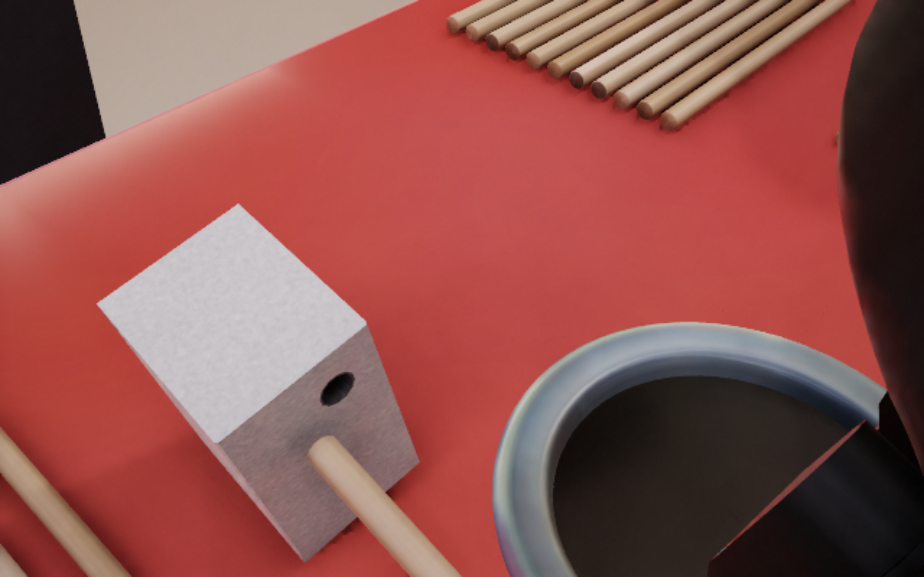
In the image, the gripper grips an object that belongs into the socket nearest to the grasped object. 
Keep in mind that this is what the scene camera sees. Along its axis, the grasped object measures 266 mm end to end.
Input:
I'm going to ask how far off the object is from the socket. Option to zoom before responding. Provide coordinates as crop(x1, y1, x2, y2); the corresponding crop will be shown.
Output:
crop(170, 337, 410, 577)
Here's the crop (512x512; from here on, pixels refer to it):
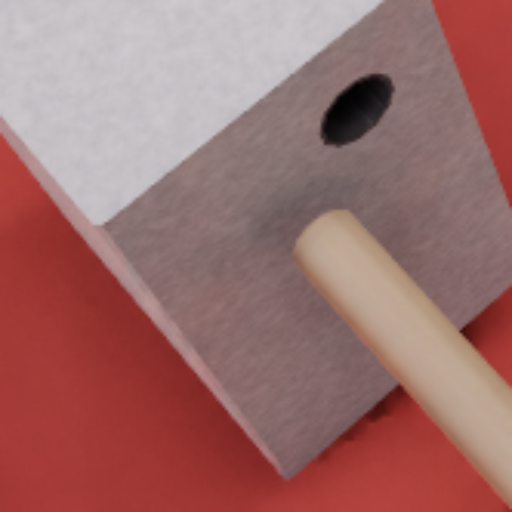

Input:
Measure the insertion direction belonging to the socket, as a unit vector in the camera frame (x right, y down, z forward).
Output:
[-0.67, -0.55, 0.51]

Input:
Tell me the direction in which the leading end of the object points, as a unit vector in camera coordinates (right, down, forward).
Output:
[-0.67, -0.59, 0.46]

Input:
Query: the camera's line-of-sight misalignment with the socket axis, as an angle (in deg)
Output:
58.1°

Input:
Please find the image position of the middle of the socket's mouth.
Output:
(357, 110)

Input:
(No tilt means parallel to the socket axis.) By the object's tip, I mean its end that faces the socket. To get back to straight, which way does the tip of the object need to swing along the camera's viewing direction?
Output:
Away from the camera

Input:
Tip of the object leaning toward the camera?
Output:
Yes

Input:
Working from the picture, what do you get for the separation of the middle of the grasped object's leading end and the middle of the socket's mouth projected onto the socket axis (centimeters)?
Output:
0.4 cm

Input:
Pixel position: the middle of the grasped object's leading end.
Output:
(319, 234)

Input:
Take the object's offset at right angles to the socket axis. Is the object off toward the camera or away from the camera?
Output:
away from the camera

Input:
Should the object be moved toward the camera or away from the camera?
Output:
toward the camera

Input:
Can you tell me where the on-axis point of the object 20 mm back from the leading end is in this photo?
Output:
(457, 388)

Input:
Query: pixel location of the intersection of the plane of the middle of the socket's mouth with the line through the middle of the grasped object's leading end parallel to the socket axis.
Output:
(293, 206)
